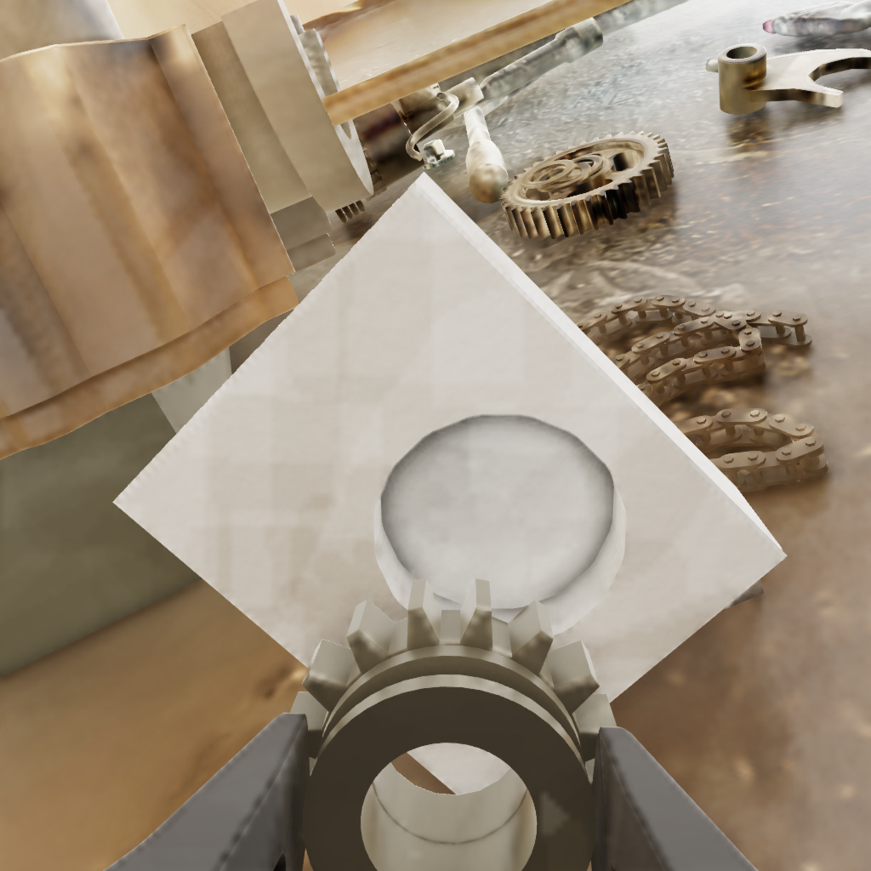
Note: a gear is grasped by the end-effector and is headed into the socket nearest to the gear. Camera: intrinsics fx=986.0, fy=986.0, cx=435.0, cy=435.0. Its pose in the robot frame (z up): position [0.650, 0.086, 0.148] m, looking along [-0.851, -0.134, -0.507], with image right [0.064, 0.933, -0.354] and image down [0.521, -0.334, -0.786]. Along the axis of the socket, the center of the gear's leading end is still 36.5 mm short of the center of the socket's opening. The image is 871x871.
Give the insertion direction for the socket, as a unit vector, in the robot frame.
[-0.97, 0.00, -0.26]
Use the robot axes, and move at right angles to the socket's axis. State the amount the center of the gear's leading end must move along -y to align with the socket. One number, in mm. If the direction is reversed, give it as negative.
-10.1
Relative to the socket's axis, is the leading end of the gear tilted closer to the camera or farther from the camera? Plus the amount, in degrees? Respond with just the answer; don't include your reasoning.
farther, 8 degrees
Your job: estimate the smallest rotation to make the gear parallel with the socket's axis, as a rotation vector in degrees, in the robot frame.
[1, 7, -3]
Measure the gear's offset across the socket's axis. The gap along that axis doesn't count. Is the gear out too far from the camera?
Yes
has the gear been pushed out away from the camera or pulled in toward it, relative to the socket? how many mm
pushed out away from the camera, 9.9 mm
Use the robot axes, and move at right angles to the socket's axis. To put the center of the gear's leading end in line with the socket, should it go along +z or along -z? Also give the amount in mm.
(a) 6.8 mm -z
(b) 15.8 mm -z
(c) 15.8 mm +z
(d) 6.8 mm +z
d
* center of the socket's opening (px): (499, 534)
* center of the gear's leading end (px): (451, 726)
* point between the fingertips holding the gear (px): (450, 763)
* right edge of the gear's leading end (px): (609, 724)
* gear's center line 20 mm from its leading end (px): (448, 814)
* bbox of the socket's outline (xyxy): [373, 414, 626, 646]
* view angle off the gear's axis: 26 degrees
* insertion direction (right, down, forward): [0.03, -0.30, 0.95]
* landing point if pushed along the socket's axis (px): (454, 593)
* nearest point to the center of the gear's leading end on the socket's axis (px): (508, 654)
